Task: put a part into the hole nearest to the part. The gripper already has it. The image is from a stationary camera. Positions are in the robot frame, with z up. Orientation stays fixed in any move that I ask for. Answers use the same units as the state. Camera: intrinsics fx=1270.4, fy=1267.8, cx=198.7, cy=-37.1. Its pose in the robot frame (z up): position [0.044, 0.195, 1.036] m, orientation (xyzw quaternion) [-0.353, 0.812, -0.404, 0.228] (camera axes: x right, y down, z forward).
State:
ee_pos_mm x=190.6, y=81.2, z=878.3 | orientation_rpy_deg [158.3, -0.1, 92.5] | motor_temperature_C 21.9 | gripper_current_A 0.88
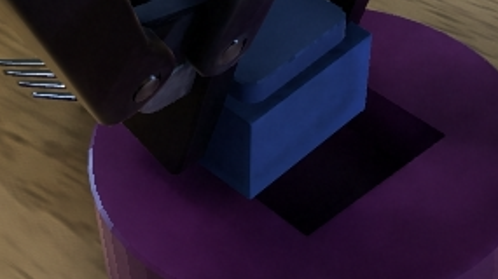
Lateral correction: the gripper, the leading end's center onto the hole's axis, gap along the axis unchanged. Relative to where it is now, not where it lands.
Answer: x=-10.3, y=-6.3, z=0.0
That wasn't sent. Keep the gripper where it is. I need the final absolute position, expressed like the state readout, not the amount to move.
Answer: x=190.6, y=81.2, z=878.3
